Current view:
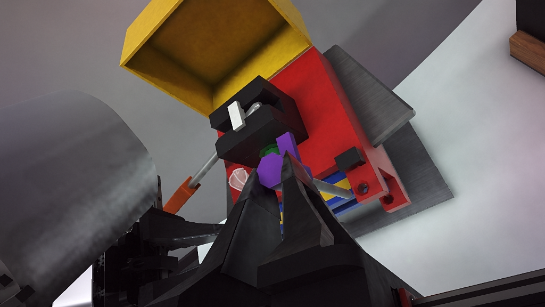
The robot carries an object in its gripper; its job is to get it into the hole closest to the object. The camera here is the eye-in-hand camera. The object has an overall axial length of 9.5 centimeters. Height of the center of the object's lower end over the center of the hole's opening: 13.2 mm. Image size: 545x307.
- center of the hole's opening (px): (361, 187)
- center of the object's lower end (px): (350, 195)
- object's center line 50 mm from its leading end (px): (316, 184)
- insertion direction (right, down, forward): [0.60, 0.24, 0.76]
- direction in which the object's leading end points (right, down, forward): [0.58, 0.23, 0.78]
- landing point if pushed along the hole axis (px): (357, 198)
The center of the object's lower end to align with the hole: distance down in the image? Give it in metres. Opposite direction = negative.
-0.0078
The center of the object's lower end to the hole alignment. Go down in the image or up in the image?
up
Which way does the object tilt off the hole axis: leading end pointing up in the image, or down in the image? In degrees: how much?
up, 0.6°
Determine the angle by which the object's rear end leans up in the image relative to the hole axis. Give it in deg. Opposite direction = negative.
-0.6
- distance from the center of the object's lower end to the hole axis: 0.0078 m
